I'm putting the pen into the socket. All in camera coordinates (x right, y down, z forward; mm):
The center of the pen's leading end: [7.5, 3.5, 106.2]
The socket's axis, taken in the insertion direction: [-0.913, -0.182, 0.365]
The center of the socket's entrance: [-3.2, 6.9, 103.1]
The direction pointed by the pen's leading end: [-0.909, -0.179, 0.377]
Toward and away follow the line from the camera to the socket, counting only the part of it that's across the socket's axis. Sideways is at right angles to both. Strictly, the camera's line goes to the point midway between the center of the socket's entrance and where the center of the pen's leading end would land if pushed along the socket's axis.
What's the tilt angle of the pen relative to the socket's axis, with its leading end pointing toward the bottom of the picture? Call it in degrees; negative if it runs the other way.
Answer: 0
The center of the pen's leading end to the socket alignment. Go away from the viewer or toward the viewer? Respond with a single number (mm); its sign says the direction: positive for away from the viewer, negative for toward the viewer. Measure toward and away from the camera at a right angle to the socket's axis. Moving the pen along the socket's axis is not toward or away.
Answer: -6
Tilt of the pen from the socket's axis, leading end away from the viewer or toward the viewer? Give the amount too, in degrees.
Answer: Away, 1°
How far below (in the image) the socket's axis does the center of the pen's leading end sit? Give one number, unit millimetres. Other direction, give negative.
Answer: -6
